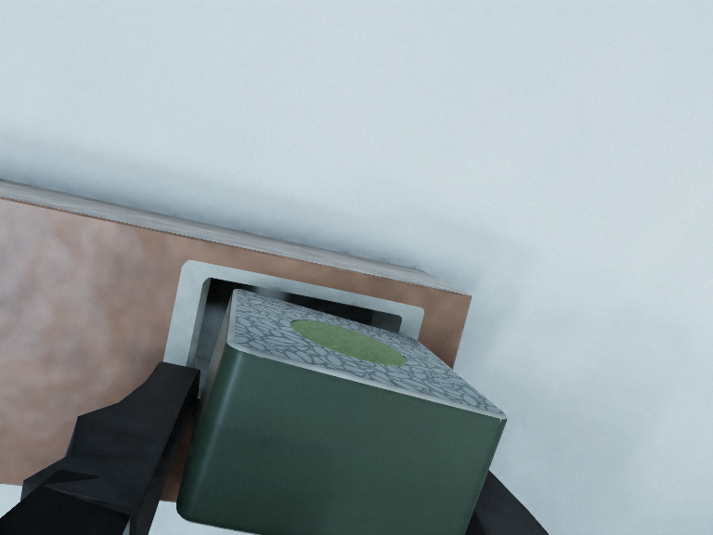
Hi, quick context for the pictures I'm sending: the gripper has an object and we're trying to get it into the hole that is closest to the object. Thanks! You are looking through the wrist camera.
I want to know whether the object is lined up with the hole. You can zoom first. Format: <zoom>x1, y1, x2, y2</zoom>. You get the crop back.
<zoom>90, 145, 480, 535</zoom>
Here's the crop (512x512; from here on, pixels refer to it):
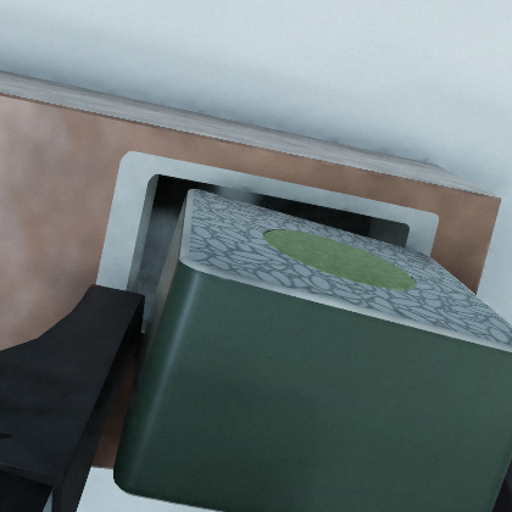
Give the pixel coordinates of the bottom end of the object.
(292, 285)
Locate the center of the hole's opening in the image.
(268, 273)
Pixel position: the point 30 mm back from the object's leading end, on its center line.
(323, 384)
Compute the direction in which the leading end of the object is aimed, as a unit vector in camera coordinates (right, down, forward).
[-0.18, -0.16, 0.97]
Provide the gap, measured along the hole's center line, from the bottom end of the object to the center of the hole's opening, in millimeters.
2 mm
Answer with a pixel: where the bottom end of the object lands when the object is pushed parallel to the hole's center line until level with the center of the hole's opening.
(291, 282)
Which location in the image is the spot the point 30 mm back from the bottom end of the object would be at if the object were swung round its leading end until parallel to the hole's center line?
(321, 382)
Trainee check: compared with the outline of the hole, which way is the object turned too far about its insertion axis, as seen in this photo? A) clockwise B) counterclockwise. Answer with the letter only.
A
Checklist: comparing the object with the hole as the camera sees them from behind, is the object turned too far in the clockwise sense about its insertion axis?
Yes
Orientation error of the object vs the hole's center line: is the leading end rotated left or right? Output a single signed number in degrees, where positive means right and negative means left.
0
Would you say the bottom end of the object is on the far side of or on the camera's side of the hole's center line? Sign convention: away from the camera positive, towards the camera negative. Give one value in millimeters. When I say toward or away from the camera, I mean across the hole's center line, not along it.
+2
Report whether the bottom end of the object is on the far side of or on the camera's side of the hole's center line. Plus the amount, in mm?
Far side, 2 mm
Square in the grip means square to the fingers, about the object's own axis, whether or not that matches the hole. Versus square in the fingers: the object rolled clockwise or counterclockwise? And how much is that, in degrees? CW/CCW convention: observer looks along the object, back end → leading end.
Clockwise, 2 deg
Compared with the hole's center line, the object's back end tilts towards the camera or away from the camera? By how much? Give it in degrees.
Away, 1 deg
